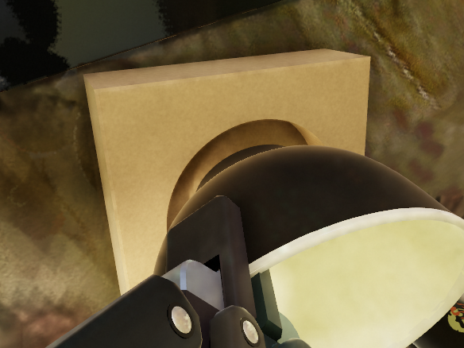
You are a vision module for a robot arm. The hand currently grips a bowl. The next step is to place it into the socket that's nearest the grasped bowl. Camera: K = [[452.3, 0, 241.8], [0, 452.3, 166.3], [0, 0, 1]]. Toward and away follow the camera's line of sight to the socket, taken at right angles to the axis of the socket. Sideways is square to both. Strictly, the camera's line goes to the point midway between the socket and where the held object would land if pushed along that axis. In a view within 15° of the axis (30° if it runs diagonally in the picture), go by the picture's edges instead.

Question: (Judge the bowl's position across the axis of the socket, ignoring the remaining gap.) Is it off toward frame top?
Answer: Yes

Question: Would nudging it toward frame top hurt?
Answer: Yes

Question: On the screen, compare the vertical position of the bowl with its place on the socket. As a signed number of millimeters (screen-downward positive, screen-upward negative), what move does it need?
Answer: +4.6 mm

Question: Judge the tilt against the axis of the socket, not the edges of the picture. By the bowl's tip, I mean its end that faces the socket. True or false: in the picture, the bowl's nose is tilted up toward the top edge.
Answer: True

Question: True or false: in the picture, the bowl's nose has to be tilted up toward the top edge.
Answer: False

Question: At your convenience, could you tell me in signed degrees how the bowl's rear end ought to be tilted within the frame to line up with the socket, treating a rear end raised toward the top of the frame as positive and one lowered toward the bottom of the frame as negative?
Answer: +17°

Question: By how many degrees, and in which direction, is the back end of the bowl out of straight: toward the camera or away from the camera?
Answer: 15°, away from the camera

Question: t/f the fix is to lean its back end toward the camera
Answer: true

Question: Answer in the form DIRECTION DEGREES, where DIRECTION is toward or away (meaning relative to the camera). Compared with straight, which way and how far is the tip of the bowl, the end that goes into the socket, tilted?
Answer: toward 15

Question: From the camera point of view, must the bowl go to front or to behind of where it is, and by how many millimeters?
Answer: To behind, 20.8 mm
